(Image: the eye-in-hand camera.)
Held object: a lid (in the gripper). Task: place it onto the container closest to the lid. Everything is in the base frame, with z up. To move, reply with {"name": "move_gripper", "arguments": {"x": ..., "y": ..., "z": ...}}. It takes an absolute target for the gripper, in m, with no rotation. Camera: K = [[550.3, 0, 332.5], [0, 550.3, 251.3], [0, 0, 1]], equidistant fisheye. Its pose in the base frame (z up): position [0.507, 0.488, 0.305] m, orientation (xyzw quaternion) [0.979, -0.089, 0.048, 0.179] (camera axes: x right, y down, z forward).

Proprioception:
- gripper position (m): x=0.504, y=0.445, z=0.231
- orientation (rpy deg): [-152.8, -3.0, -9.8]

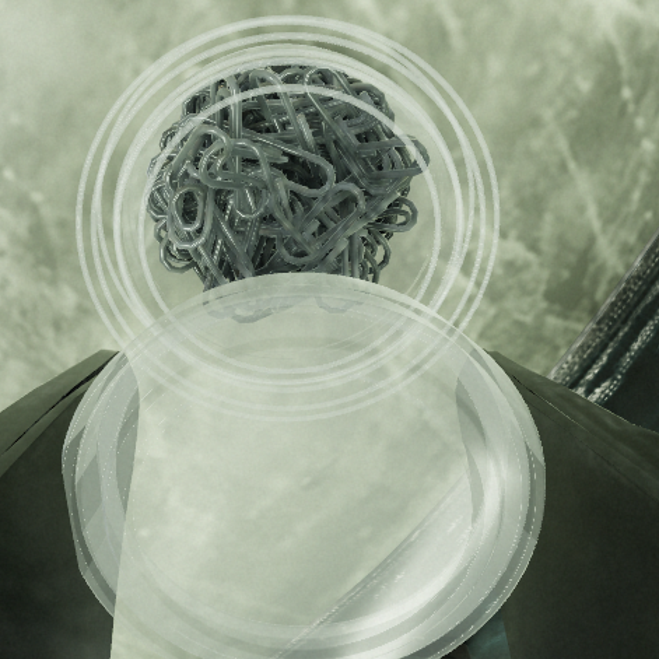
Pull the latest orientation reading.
[-152.8, -3.0, -9.8]

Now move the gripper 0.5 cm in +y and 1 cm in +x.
{"name": "move_gripper", "arguments": {"x": 0.514, "y": 0.450, "z": 0.231}}

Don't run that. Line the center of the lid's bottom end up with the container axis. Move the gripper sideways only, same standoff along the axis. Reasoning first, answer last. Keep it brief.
Now at x=0.504, y=0.445, z=0.231
Move by x=0.005, y=0.029, z=0.000
x: 0.504 + 0.005 = 0.509
y: 0.445 + 0.029 = 0.474
z: 0.231 + 0.000 = 0.231
=> {"name": "move_gripper", "arguments": {"x": 0.509, "y": 0.474, "z": 0.231}}
